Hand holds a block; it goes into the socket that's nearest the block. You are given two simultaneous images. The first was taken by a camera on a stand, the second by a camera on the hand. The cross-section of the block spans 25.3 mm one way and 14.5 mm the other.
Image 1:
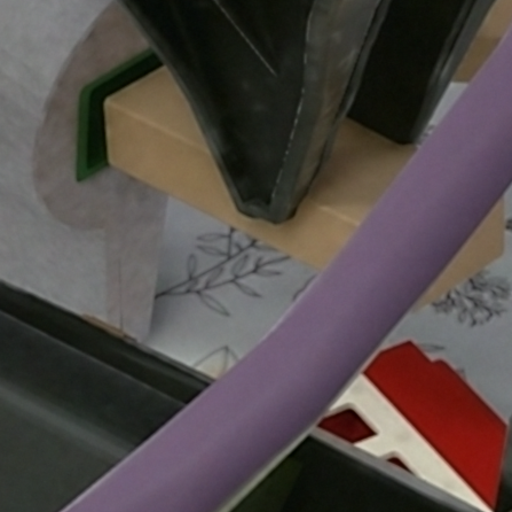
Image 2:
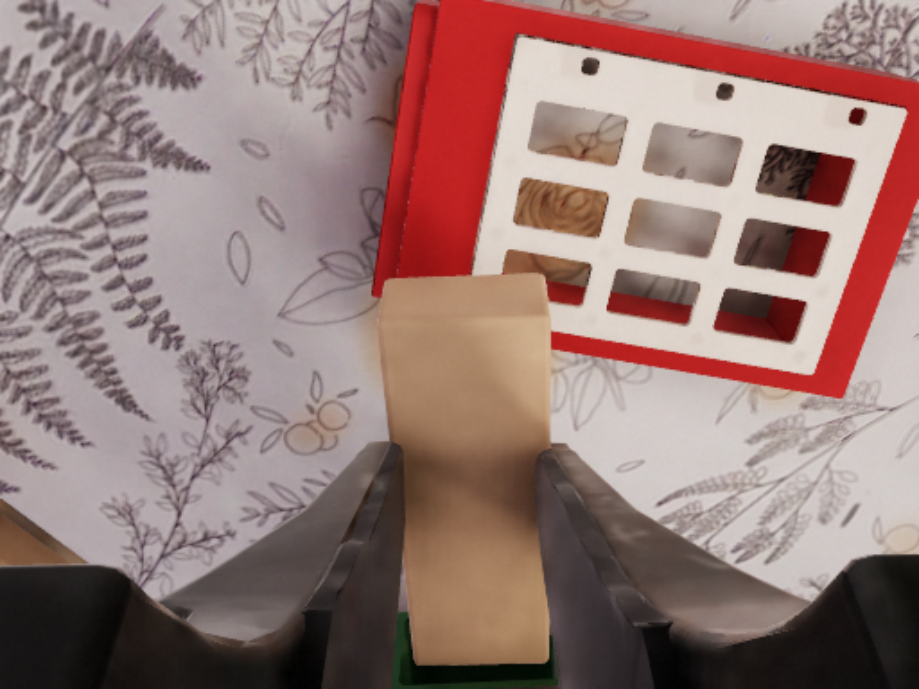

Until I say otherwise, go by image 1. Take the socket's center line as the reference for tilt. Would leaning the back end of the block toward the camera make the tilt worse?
Yes
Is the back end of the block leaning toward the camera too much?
Yes
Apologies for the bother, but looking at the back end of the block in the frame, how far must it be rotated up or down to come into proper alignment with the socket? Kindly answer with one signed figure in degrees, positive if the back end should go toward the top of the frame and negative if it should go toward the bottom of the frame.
-6°
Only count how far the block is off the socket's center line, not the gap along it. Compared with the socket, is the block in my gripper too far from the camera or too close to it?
It's too close to the camera.
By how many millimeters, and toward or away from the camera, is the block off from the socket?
0.7 mm toward the camera.
